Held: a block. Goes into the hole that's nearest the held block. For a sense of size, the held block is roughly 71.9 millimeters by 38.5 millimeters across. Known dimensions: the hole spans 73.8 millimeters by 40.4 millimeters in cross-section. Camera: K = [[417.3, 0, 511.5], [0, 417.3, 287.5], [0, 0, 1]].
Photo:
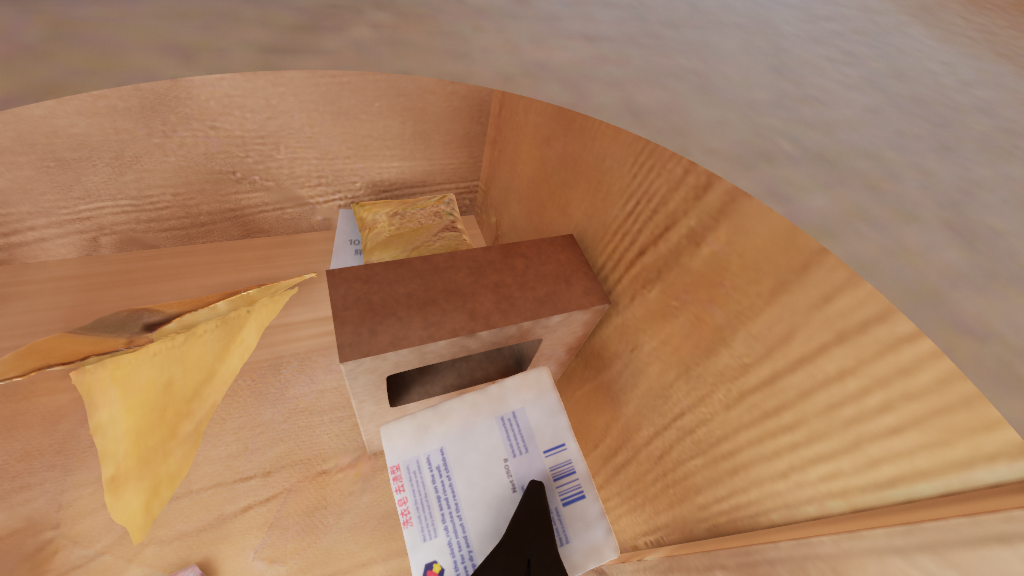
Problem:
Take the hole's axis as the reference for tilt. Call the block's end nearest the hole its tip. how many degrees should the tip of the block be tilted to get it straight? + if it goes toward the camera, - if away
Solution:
-8°

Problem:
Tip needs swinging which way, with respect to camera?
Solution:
Away from the camera.

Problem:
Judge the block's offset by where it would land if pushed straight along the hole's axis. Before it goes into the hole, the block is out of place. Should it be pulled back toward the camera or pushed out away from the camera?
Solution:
Pushed out

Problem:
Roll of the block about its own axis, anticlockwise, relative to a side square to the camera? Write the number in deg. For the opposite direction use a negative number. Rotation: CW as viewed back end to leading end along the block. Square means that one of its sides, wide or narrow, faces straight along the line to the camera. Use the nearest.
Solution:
4

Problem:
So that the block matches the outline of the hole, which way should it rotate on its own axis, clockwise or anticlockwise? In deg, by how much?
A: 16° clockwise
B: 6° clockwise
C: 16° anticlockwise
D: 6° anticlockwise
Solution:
A

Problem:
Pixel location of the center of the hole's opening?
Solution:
(465, 373)

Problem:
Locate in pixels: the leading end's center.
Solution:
(468, 398)

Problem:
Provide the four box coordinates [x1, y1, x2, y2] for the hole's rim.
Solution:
[385, 336, 544, 409]

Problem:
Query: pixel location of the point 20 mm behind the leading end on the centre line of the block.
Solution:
(482, 443)

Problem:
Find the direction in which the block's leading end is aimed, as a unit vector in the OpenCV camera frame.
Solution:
[-0.35, -0.86, 0.37]

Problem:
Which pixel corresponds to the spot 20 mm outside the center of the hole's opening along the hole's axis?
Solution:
(478, 412)

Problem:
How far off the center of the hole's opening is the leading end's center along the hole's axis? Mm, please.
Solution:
15.7 mm

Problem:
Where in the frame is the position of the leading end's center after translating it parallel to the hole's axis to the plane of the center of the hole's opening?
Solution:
(458, 366)

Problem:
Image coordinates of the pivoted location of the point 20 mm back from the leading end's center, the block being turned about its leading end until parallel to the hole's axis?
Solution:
(481, 442)
